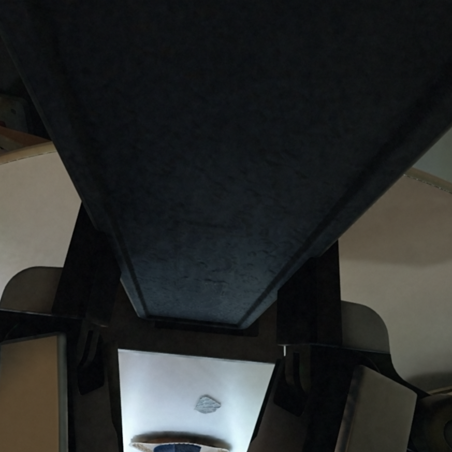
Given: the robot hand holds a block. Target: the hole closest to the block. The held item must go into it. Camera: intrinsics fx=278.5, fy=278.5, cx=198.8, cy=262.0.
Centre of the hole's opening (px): (206, 297)
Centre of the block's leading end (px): (195, 293)
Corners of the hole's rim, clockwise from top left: (157, 259), (259, 270), (258, 337), (147, 326)
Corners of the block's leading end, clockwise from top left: (152, 260), (243, 270), (242, 330), (141, 319)
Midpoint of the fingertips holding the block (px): (213, 187)
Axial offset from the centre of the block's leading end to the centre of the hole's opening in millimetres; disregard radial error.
Unclear from nearly end-on: about 0 to 8 mm. A side view would settle it.
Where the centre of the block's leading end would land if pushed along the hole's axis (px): (195, 294)
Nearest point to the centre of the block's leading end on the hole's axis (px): (206, 296)
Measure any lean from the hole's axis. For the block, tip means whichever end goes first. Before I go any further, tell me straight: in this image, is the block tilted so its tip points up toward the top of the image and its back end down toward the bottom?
No
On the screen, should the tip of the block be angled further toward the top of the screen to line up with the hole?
Yes
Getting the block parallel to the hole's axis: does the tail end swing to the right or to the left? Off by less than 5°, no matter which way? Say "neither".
neither
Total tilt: 5°
